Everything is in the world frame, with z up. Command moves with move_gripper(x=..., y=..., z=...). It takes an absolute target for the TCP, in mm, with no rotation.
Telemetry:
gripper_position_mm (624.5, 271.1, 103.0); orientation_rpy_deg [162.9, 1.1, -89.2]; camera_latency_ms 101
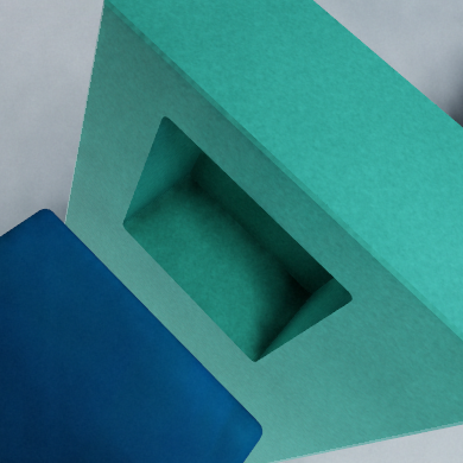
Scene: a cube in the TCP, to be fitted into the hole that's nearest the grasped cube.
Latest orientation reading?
[162.9, 1.1, -89.2]
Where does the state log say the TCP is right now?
(624.5, 271.1, 103.0)
